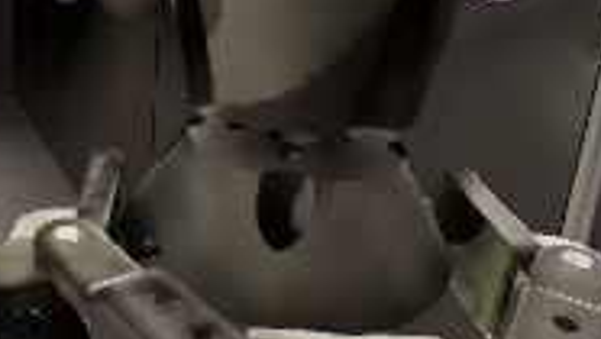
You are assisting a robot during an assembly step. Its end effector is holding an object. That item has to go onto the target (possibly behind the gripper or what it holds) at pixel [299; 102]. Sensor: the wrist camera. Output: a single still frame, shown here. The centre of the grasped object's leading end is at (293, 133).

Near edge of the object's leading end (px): (288, 180)
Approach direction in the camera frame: [0.04, -0.96, -0.29]
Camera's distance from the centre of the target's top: 14.5 cm
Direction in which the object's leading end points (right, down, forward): [0.05, -0.92, -0.38]
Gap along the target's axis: 8 mm
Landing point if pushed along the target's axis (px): (297, 99)
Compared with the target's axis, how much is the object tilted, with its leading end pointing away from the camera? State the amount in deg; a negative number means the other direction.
-5
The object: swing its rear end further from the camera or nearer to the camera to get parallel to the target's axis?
Nearer
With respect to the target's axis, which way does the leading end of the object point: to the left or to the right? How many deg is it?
Right, 2°
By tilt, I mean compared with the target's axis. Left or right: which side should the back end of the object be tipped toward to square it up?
Right
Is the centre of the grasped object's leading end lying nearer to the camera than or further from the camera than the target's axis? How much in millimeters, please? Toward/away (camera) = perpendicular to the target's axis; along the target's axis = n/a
Unclear from this view: probably between 5 mm nearer and 7 mm further. I'd look again from closer, or from another side.
